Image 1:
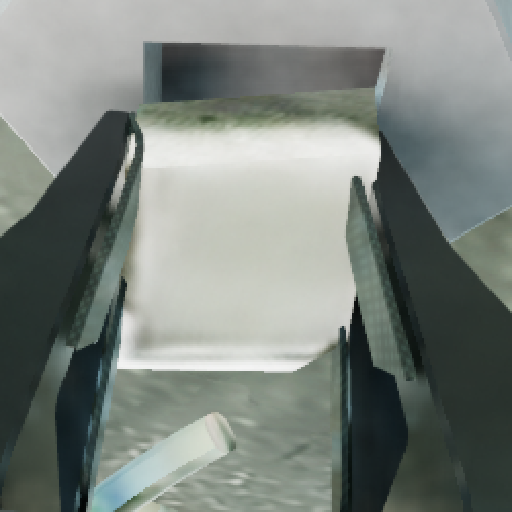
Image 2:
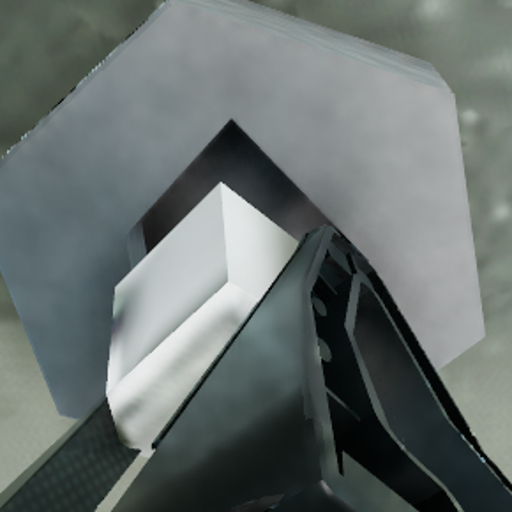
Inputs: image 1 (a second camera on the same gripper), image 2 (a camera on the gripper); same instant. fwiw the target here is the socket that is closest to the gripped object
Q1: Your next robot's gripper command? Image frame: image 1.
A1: Swing the gripped object's tail end 4.8 deg to the left and 16.7 deg further from the camera, pivoting on its leading end. Then slide it straight in.
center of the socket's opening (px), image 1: x=256, y=124
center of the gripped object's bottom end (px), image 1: x=244, y=188
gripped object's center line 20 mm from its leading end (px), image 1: x=238, y=276
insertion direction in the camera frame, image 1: [0.18, -0.77, 0.62]
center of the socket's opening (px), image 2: x=241, y=269
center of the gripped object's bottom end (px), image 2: x=234, y=305
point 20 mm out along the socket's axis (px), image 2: x=234, y=330
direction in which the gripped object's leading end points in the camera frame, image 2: [-0.15, -0.62, 0.77]
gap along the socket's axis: 13 mm
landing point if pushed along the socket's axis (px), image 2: x=238, y=269
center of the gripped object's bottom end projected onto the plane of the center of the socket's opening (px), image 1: x=258, y=126
